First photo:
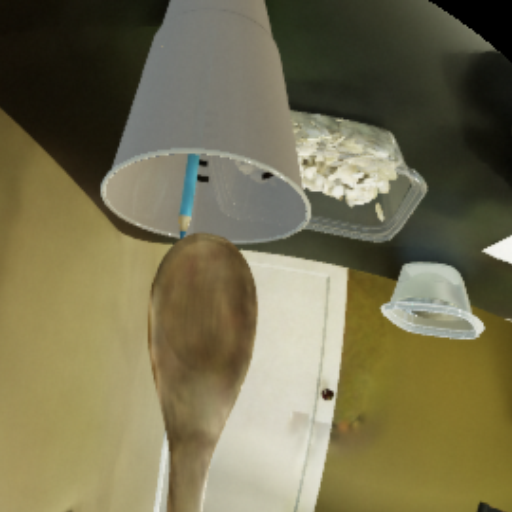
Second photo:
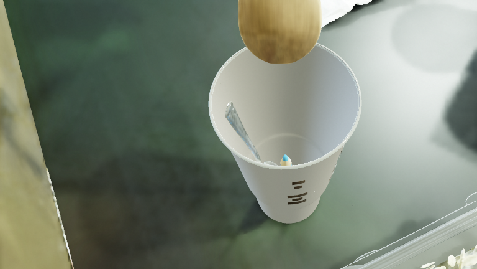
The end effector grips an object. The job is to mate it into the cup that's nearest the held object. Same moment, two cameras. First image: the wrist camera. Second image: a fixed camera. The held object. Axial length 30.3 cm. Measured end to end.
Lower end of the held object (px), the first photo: (210, 236)
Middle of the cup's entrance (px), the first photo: (205, 206)
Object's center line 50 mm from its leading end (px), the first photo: (204, 343)
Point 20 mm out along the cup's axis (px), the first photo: (202, 243)
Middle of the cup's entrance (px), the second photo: (283, 98)
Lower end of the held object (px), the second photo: (281, 61)
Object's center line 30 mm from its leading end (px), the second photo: (280, 25)
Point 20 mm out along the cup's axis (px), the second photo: (282, 81)
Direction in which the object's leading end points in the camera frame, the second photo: [0.09, 0.57, 0.81]
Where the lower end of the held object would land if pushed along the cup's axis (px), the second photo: (282, 80)
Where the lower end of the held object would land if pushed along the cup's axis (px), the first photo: (214, 195)
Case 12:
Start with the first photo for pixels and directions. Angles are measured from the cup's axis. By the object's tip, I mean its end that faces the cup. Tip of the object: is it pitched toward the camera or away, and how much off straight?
Away, 7°
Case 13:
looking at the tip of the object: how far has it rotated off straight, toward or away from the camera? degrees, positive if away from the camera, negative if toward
+7°
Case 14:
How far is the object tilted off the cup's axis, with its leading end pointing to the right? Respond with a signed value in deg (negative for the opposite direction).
-2
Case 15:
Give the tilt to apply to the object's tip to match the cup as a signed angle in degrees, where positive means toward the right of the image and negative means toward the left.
+2°
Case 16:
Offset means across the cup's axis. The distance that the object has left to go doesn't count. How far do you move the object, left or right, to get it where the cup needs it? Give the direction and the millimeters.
3 mm left
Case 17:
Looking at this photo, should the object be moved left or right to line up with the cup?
It should be moved left.
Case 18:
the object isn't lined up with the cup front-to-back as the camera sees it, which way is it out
forward, toward the camera
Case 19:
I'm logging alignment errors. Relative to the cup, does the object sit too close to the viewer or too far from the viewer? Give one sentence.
It sits too close to the viewer.
